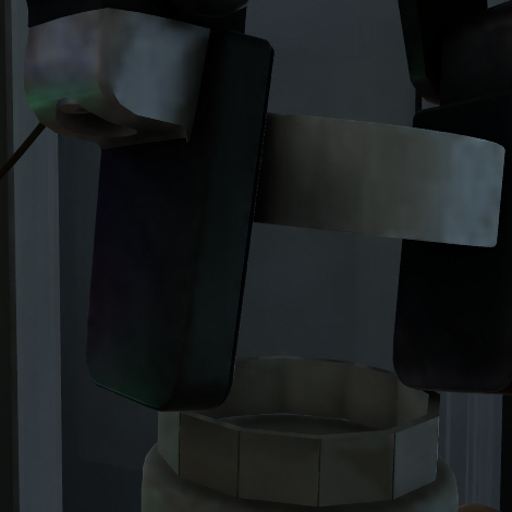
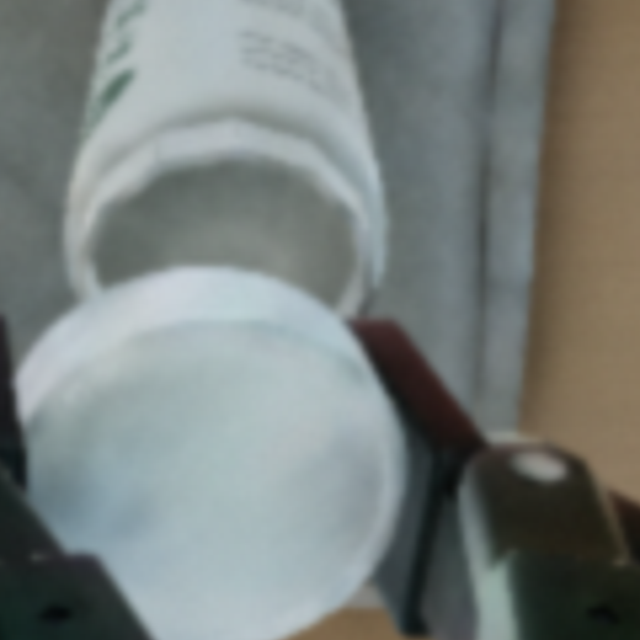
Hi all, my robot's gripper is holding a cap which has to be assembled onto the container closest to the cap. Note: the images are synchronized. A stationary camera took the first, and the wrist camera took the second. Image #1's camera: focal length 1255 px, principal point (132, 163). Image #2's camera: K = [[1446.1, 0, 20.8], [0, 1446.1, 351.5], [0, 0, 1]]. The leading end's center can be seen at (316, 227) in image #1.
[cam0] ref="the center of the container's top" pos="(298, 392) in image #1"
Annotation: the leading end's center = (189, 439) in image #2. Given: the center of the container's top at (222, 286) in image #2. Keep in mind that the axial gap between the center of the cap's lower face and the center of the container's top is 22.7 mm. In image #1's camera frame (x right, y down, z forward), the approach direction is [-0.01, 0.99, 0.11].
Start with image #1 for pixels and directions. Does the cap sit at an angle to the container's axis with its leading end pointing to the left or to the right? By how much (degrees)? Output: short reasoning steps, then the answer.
Leading end at (316, 227)
10 mm back along its center line: (325, 145)
If it were straight, that would be at (319, 145)
The difference has a component of 6.4 px to the right
At about 8.41 px/mm, that's 6.4 / 8.41 = 0.8 mm
Its rear end leans asin(0.8 / 10) = 5° that way, so its leading end points to the left
So: 5° left
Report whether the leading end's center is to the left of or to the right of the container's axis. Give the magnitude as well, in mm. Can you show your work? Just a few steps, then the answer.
Leading end at (316, 227), container at (298, 392)
Gap along the axis ≈ 22.7 mm
Pushed straight on, it lands at (311, 410)
Its miss has a component of 13.4 px to the right
Scale that way ≈ 8.05 px/mm
Offset = 13.4 / 8.05 = 1.7 mm
So: 1.7 mm right
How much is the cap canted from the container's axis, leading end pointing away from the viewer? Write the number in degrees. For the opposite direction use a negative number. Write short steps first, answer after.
If it were straight, the cap would be seen about 81° from end-on
It's seen about 90° from end-on
Its rear end leans 90 - 81 = 9° away from the viewer, so its leading end points toward the viewer
So: -9
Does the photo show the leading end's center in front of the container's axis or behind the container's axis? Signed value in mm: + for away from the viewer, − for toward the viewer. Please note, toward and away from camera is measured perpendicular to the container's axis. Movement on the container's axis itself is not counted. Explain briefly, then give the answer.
Image #1: leading end at (316, 227), container at (298, 392)
Image #2: leading end at (189, 439), container at (222, 286)
Let g be the gap along the axis, d the offset away from image #1's camera, and s the offset to the right in image #1
s ≈ 1.7 mm
In image #1 it looks 19.6 mm out along the axis: 0.96 g + 0.28 d = 19.6
In image #2 it looks 16.5 mm out along the axis: 0.48 g - 0.62 d + 0.62 s = 16.5
Solving: g = 22.6 mm, d = -7.4 mm
So: -7.4
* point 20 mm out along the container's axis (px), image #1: (302, 238)
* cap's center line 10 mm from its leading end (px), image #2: (204, 490)
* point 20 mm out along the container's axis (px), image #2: (225, 376)
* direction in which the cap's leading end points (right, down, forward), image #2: [-0.05, -0.47, 0.88]
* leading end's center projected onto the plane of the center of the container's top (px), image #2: (190, 333)
